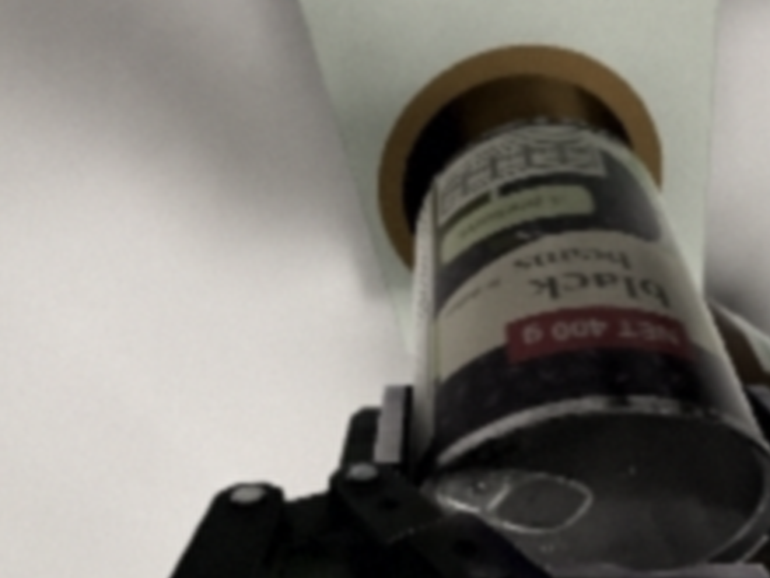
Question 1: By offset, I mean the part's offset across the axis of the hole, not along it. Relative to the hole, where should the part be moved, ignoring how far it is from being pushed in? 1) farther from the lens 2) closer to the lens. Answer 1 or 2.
2
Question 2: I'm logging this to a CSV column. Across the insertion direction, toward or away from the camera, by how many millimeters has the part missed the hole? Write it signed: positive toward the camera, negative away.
-4.0
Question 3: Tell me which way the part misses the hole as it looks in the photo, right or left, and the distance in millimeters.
Right, 3.3 millimeters
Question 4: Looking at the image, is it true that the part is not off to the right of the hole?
No
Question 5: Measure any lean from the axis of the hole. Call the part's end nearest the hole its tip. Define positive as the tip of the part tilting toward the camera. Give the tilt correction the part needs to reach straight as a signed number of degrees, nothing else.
-5
